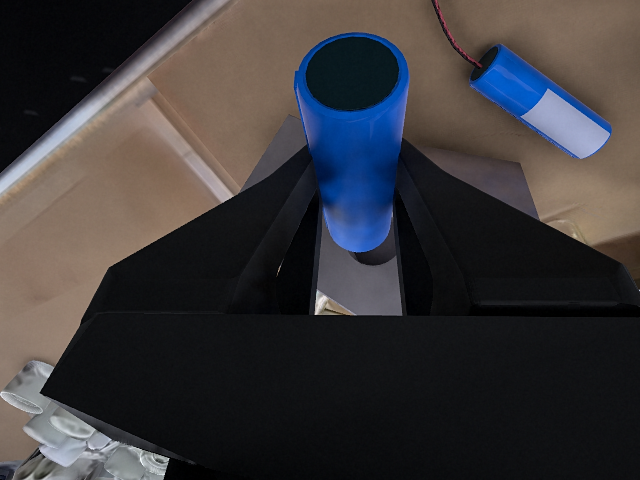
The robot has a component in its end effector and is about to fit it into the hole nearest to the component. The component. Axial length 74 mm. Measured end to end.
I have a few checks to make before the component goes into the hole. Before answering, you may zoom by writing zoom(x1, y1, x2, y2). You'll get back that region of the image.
zoom(210, 60, 490, 340)
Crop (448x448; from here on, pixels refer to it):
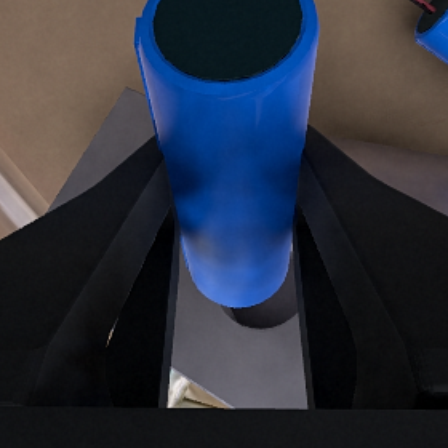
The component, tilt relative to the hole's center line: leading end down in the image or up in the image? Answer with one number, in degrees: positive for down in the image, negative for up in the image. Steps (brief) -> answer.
Leading end at (237, 263)
50 mm back along its center line: (230, 135)
If it were straight, that would be at (163, 172)
The difference has a component of 31.1 px up in the image
At about 5.9 px/mm, that's 31.1 / 5.9 = 5.3 mm
Its back end leans asin(5.3 / 50) = 6° that way, so its leading end points down in the image
So: 6
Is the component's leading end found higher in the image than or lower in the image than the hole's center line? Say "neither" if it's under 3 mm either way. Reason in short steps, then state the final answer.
Leading end at (237, 263), hole at (260, 281)
Gap along the axis ≈ 33.1 mm
Pushed straight in, it lands at (264, 298)
Its miss has a component of 17.0 px down in the image
Scale that way ≈ 3.54 px/mm
Offset = 17.0 / 3.54 = 4.8 mm
So: Lower
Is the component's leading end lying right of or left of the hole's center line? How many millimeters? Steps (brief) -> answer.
Leading end at (237, 263), hole at (260, 281)
Gap along the axis ≈ 33.1 mm
Pushed straight in, it lands at (264, 298)
Its miss has a component of 3.6 px right
Scale that way ≈ 3.64 px/mm
Offset = 3.6 / 3.64 = 1.0 mm
So: Right, 1.0 mm
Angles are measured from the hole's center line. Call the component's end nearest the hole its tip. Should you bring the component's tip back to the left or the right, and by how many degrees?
The right, 12°
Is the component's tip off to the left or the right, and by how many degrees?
The left, 12°
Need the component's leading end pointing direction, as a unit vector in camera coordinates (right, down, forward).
[0.11, 0.36, 0.93]
